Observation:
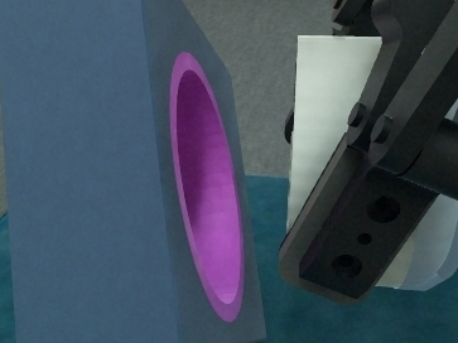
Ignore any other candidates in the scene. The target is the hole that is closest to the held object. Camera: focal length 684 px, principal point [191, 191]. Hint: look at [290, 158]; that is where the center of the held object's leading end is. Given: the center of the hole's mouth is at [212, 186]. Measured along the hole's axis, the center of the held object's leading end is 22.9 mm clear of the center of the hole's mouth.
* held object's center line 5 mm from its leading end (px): [309, 159]
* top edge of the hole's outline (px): [192, 70]
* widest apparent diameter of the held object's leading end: 244 px
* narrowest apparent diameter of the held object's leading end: 5 px
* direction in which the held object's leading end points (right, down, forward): [-0.99, -0.05, 0.13]
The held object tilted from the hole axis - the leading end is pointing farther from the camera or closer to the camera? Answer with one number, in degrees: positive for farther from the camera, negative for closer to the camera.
-6
